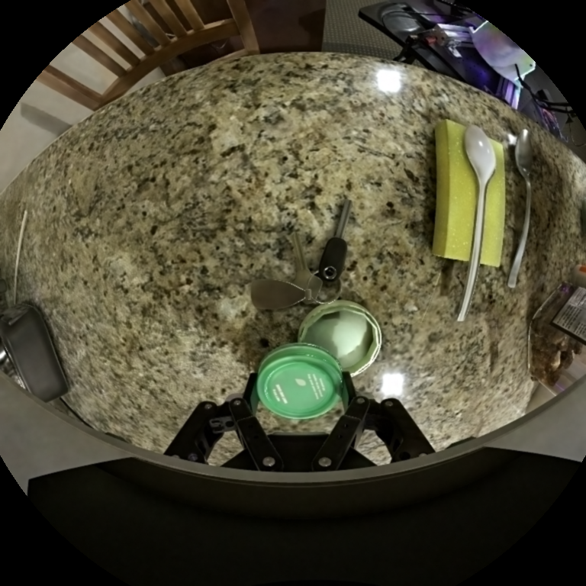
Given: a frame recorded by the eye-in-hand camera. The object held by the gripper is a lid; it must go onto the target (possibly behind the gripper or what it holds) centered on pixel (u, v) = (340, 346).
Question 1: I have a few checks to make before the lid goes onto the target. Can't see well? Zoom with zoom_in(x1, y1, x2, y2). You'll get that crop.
zoom_in(190, 260, 420, 490)
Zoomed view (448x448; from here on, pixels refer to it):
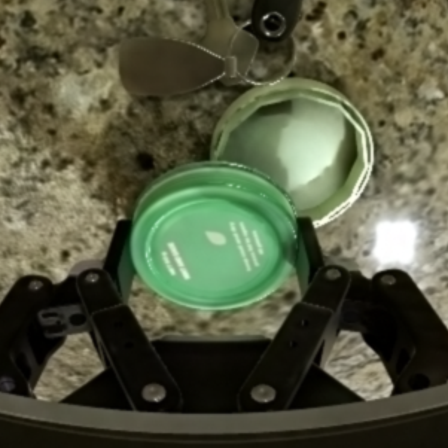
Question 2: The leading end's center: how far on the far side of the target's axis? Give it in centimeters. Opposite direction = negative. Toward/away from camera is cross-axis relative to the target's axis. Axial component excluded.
2.7
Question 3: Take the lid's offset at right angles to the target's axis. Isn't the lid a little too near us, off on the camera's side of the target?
No
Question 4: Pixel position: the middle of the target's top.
(294, 167)
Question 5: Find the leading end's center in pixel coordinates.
(214, 233)
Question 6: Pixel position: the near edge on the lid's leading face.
(202, 160)
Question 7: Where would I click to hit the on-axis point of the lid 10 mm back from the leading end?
(214, 247)
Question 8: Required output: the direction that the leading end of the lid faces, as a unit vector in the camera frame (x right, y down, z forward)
[0.03, -0.29, 0.96]
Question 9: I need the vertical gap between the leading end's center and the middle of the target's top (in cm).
0.1
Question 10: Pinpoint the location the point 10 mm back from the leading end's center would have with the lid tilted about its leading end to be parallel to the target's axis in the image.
(214, 247)
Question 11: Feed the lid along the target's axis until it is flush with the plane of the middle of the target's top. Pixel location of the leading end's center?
(214, 231)
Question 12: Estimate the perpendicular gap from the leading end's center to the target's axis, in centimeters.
4.5
